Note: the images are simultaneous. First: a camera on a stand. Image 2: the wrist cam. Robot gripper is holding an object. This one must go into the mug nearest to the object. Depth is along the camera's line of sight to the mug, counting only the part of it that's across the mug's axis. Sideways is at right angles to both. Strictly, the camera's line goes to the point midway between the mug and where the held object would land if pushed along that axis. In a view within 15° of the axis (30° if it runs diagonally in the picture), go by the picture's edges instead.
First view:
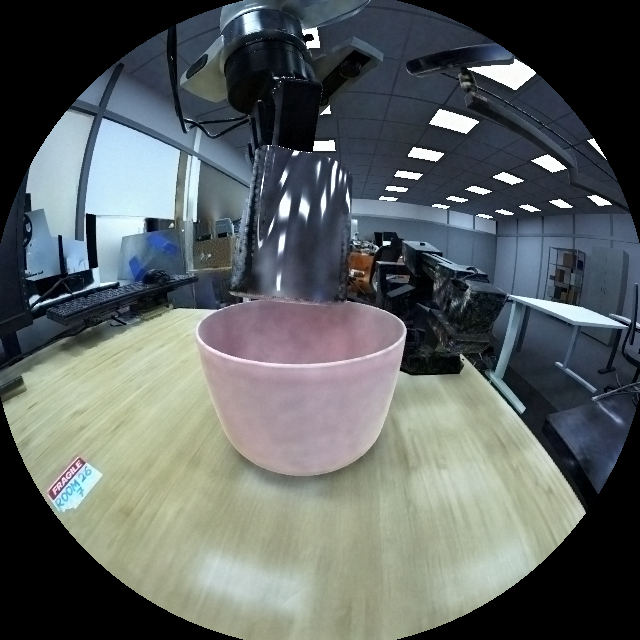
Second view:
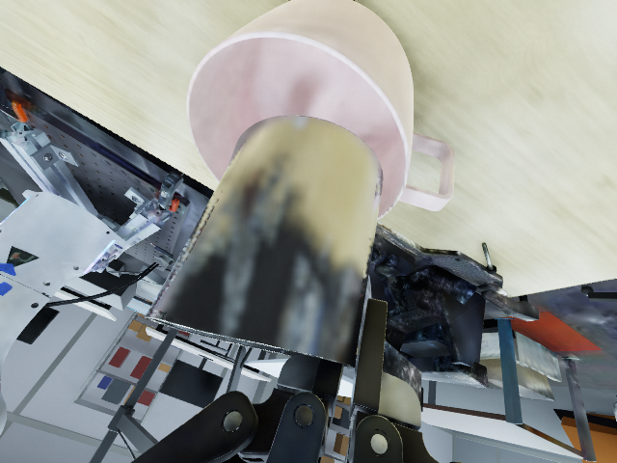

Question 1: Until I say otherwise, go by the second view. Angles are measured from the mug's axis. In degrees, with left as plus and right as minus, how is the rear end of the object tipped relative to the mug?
-9°
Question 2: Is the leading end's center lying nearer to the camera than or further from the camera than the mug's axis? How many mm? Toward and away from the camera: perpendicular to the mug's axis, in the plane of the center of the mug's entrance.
nearer, 9.4 mm
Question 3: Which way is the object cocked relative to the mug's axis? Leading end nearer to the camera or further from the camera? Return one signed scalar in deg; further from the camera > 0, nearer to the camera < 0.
-5
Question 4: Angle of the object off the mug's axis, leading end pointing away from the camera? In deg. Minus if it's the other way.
-5
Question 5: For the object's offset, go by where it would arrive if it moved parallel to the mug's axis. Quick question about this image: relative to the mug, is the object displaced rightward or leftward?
It's displaced rightward.
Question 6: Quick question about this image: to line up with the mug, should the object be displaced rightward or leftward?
It should be displaced leftward.
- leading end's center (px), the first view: (287, 298)
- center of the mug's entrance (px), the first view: (300, 318)
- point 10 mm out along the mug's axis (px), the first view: (300, 301)
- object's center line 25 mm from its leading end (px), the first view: (291, 260)
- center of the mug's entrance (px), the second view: (291, 164)
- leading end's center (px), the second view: (307, 174)
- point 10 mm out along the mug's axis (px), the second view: (284, 176)
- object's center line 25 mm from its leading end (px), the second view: (297, 215)
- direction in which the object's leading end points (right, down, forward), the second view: [0.19, -0.88, 0.44]
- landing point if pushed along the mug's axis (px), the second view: (313, 162)
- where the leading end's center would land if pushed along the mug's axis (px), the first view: (287, 313)
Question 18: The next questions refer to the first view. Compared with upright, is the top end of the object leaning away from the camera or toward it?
away
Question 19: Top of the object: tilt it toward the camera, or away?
Toward
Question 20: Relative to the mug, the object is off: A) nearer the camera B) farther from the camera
B
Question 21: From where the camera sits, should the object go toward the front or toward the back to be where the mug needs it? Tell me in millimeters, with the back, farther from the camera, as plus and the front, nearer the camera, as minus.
-11.2 mm
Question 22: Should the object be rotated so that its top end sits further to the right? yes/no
no
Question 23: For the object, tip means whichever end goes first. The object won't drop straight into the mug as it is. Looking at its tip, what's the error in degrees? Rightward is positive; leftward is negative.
-6°
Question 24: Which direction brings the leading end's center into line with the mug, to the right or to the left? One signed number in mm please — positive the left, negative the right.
-8.3
